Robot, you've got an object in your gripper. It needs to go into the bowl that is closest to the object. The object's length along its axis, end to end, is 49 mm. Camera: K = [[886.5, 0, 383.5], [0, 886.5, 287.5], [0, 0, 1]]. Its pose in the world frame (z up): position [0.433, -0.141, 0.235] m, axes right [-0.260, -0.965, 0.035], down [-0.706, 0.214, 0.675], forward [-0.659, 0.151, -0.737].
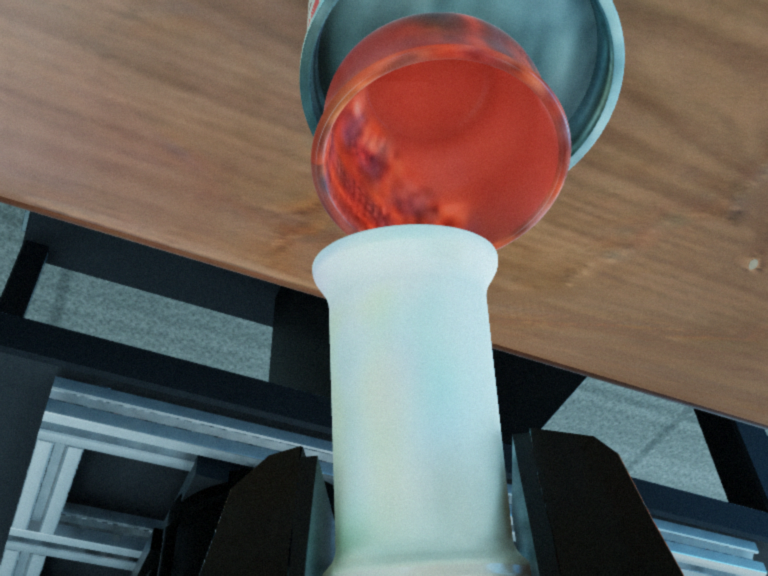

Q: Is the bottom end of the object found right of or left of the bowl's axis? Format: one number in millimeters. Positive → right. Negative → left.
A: -8.0
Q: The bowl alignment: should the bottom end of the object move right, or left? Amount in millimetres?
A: right, 8.0 mm
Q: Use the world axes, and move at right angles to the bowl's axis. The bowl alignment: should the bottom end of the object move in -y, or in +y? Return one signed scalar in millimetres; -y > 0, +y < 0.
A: 7.7
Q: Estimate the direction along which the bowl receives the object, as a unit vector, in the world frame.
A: [0.00, 0.00, -1.00]
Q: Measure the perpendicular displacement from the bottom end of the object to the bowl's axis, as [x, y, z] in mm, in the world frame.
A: [-2.1, -7.7, 0.0]
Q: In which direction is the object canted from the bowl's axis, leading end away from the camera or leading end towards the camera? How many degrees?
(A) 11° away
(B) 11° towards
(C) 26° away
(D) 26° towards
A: D
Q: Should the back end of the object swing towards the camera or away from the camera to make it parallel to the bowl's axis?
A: towards
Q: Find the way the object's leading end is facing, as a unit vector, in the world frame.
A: [0.43, -0.09, -0.90]
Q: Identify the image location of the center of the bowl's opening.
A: (441, 167)
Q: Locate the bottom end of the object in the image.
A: (404, 263)
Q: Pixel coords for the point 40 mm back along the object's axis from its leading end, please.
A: (422, 521)
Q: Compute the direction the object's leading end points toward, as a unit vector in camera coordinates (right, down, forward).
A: [-0.05, -0.93, 0.37]
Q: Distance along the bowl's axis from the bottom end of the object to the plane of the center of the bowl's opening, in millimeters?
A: 26.1 mm
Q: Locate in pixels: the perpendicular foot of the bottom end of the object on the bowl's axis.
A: (454, 262)
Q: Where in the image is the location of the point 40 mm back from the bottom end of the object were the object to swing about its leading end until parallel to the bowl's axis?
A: (421, 471)
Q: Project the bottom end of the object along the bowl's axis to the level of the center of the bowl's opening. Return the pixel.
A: (397, 168)
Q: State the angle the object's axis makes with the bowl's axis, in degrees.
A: 26°
